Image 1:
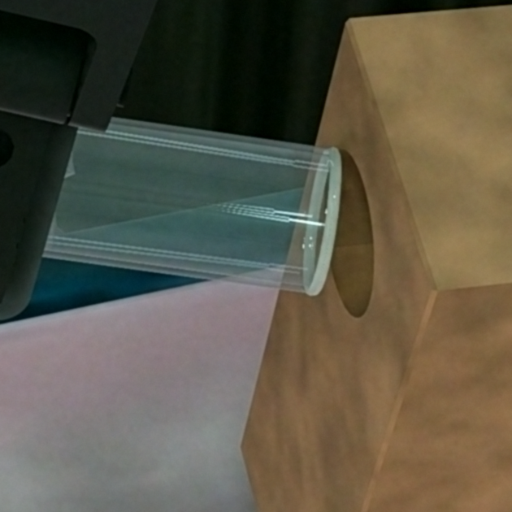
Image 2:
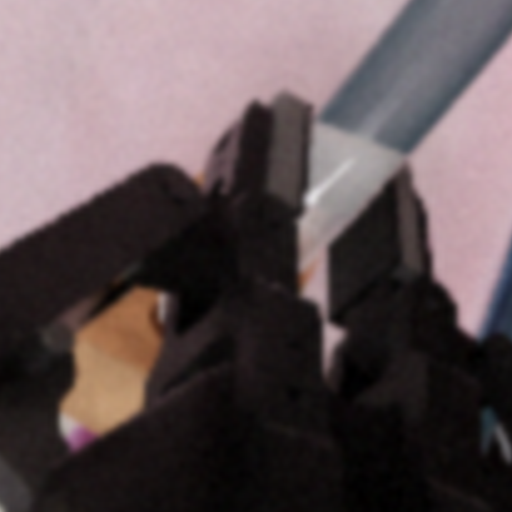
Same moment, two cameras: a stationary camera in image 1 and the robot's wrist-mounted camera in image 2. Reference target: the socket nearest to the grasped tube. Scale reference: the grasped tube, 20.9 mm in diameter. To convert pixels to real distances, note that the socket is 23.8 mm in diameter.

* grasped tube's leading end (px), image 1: [327, 221]
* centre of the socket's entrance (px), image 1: [348, 233]
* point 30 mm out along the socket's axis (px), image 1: [139, 254]
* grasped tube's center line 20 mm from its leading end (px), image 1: [185, 201]
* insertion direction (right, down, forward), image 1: [0.96, -0.09, 0.27]
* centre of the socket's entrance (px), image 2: [196, 325]
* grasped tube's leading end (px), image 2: [195, 321]
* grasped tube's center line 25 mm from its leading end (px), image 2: [254, 257]
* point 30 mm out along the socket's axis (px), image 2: [237, 229]
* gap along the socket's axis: 3.7 mm
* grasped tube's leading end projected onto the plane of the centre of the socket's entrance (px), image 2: [190, 332]
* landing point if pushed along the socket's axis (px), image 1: [353, 219]
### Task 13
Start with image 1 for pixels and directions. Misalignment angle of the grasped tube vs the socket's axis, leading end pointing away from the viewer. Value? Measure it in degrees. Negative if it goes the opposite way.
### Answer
-7.9
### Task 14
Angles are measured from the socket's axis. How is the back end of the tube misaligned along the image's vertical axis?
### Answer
Tilted up
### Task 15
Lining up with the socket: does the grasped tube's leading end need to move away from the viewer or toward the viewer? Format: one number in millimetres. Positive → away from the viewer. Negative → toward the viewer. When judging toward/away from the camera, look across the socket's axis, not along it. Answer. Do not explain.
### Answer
3.0
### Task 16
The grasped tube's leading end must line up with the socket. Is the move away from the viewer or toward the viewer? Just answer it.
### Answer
away
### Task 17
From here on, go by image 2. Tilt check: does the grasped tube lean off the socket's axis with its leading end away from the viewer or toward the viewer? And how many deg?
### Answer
3.8° away
